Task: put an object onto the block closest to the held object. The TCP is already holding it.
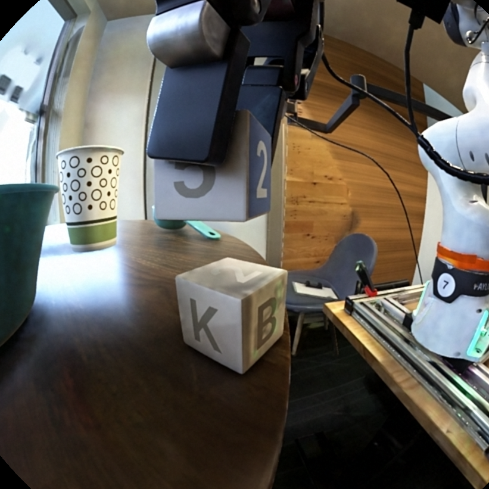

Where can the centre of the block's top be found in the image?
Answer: (232, 272)
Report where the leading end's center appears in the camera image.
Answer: (217, 215)
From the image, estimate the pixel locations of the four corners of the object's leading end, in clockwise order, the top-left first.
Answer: (153, 220), (199, 211), (271, 213), (247, 223)
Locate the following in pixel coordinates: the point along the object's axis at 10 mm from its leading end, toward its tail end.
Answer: (217, 185)
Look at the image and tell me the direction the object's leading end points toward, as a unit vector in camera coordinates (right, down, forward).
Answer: [-0.01, 0.97, 0.24]
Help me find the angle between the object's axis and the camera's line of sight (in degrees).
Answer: 84
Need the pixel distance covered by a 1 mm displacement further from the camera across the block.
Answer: 1.0
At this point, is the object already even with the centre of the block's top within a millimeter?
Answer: no
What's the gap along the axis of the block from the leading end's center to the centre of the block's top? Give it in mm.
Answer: 20 mm
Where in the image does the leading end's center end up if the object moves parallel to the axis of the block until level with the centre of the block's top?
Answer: (218, 273)
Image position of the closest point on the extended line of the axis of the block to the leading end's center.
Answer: (232, 215)
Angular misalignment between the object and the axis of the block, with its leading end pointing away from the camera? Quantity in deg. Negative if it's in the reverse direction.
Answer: 0
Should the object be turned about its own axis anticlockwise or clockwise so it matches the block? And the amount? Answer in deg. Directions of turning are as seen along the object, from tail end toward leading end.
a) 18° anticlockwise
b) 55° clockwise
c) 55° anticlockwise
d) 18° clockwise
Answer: d
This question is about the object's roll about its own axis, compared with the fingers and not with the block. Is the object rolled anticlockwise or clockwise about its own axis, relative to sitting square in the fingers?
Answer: anticlockwise
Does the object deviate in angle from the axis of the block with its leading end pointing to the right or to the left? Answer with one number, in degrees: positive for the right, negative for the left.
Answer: 0
